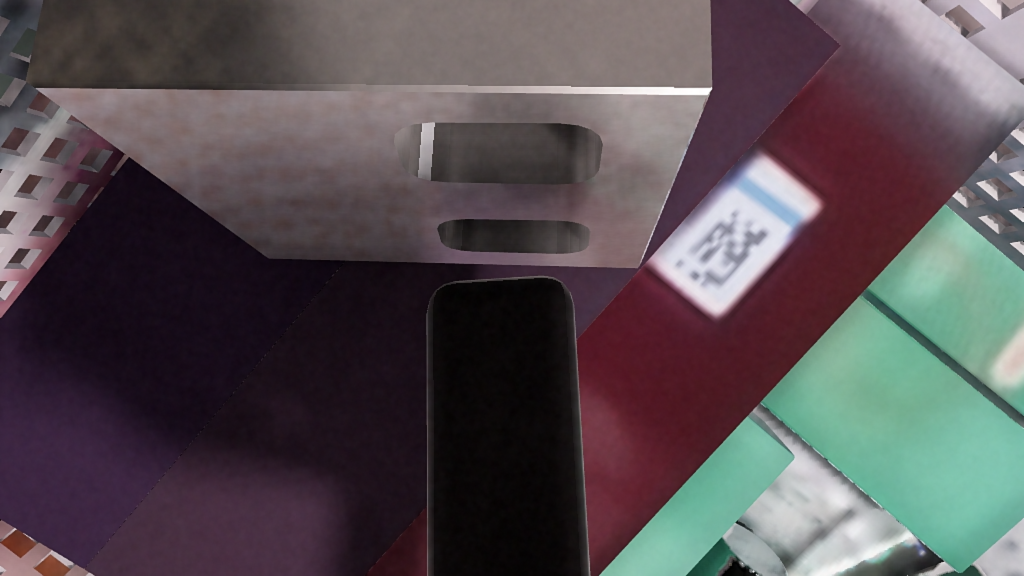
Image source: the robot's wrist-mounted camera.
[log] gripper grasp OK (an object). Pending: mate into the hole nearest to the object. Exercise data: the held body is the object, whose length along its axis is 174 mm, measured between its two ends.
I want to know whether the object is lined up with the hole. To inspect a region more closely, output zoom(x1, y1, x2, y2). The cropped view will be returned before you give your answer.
zoom(270, 76, 770, 576)
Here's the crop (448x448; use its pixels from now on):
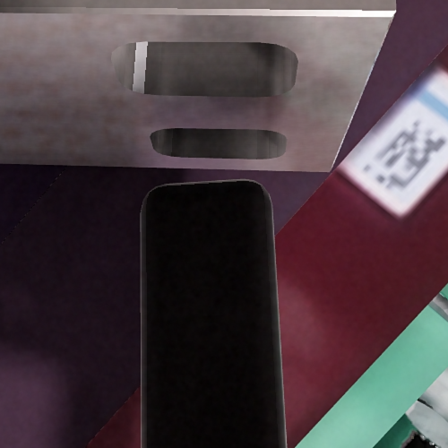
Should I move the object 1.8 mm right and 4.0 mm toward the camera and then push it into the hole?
No. Tilt the object's tail end 4° left and 9° away from the camera, pivoting on its leading end. Then make that move, and slide it straight in.
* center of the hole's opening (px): [217, 144]
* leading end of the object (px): [205, 190]
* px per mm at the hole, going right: 5.5
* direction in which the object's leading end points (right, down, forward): [-0.04, -0.93, 0.38]
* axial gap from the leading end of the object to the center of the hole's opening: 7.7 mm
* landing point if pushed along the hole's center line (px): [207, 150]
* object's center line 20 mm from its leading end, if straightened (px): [200, 300]
